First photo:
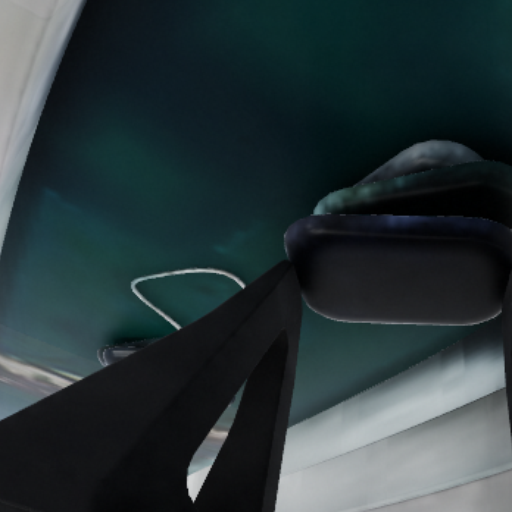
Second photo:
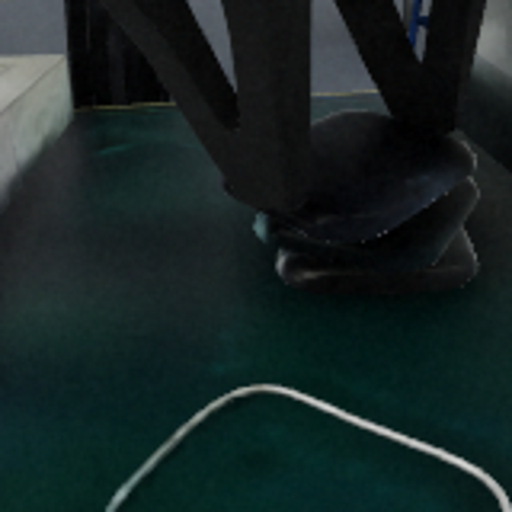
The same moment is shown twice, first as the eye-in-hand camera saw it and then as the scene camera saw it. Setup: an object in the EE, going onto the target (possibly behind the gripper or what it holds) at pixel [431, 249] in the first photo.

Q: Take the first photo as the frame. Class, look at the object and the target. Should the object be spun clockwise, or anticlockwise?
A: anticlockwise
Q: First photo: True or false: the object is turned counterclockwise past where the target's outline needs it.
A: False
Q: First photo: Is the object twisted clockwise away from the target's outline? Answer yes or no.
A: Yes
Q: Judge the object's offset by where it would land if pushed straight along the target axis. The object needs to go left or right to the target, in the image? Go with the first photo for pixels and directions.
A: Right
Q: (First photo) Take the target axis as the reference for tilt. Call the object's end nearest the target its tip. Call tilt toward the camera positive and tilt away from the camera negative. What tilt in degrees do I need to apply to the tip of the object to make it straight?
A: -3°
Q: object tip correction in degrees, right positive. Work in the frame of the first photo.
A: -3
